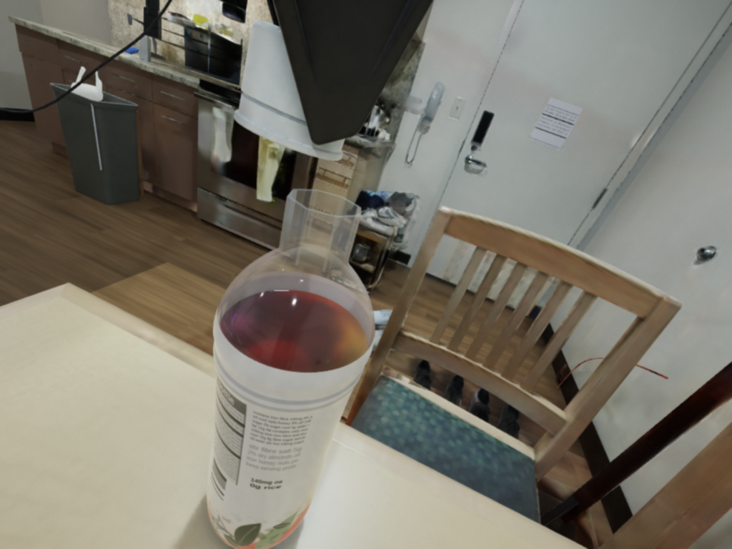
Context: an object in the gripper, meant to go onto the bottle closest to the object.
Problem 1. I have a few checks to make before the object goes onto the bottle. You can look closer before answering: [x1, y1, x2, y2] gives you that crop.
[170, 10, 480, 320]
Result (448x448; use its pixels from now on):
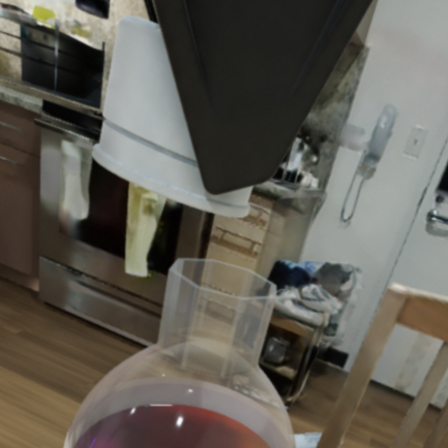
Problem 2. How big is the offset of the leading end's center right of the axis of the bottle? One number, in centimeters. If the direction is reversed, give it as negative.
-1.45
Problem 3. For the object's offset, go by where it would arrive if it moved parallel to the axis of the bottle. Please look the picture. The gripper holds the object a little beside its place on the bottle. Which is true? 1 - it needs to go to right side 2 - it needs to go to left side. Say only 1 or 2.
1
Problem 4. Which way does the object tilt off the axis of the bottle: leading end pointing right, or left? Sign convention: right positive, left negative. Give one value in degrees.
-6
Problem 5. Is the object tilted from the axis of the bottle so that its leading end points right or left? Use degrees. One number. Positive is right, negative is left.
-6
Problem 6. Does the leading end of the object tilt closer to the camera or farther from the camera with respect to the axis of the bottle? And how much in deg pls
0°
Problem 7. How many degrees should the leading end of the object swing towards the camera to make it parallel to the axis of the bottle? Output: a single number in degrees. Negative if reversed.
0
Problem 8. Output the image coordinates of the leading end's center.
(174, 186)
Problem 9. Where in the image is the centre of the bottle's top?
(226, 277)
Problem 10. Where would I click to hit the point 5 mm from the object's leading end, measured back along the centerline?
(181, 161)
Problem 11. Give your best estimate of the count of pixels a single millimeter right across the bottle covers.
4.4
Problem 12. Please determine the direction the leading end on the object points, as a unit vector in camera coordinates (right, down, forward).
[-0.37, 0.81, 0.44]
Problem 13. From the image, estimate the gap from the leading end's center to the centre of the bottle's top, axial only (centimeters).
1.60 cm
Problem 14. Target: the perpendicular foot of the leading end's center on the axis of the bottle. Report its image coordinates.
(243, 206)
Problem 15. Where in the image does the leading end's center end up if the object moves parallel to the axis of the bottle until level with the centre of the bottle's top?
(163, 260)
